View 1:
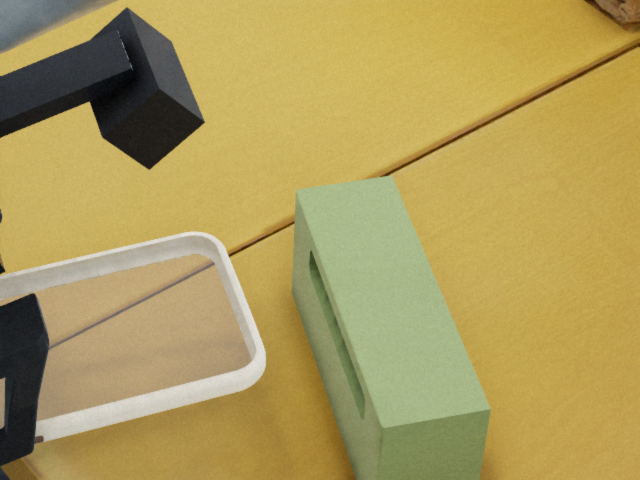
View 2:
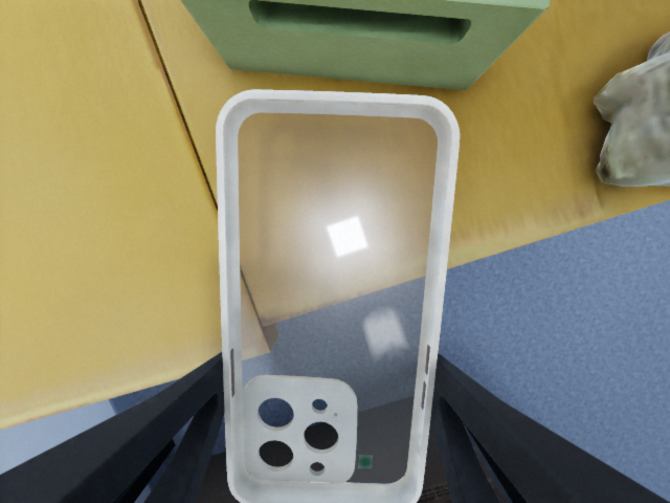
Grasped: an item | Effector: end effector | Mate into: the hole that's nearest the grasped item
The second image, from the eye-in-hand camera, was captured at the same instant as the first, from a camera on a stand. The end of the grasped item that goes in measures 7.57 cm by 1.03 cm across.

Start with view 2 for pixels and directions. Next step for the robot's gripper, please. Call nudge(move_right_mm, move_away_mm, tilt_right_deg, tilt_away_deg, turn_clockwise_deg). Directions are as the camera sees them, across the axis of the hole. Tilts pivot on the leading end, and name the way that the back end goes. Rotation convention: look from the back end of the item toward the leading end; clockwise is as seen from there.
nudge(4.7, 20.4, -3, -4, 0)
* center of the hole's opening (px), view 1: (336, 333)
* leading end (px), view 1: (245, 300)
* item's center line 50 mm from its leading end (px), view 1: (110, 333)
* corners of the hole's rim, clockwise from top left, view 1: (310, 246), (365, 399), (363, 425), (308, 272)
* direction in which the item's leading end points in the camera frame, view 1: [0.95, -0.23, 0.20]
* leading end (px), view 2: (338, 94)
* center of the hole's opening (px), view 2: (358, 23)
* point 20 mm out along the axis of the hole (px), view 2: (353, 81)
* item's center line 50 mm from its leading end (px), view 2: (333, 253)
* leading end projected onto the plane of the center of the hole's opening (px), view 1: (335, 286)

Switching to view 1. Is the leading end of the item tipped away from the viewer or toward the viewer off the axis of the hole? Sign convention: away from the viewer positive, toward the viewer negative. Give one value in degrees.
-1
